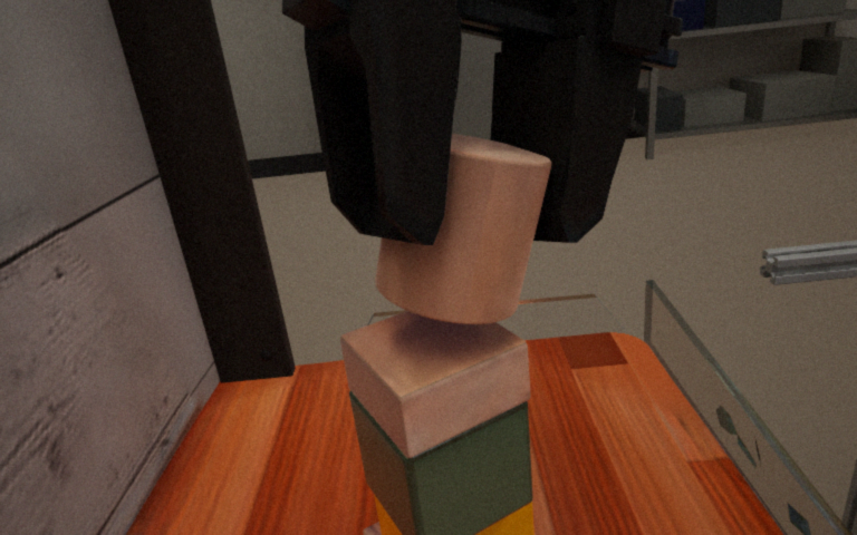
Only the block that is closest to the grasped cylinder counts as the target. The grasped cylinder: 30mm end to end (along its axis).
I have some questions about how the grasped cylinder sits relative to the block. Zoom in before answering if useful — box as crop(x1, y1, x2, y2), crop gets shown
crop(260, 95, 700, 535)
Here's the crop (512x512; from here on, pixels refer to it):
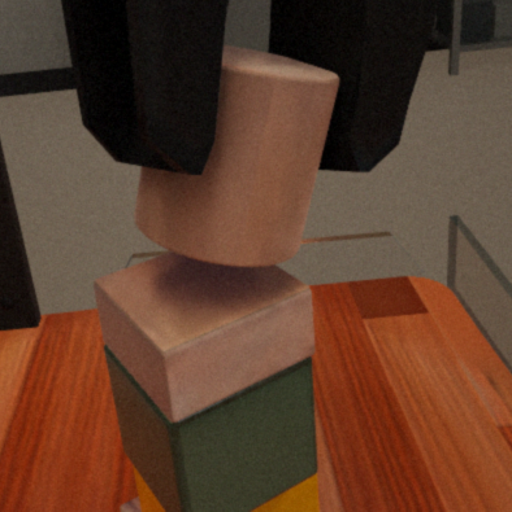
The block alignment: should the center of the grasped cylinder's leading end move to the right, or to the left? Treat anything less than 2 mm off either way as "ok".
left
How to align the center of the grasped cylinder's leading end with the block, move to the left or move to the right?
left
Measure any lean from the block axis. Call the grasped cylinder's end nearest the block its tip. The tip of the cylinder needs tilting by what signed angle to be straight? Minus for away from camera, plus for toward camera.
-4°
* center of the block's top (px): (197, 282)
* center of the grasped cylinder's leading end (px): (216, 230)
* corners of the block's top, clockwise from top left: (89, 277), (223, 230), (314, 286), (161, 352)
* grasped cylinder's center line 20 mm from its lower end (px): (238, 119)
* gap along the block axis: 10 mm
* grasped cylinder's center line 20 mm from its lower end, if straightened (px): (205, 120)
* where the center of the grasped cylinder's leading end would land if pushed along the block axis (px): (221, 280)
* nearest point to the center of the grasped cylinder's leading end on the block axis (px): (191, 232)
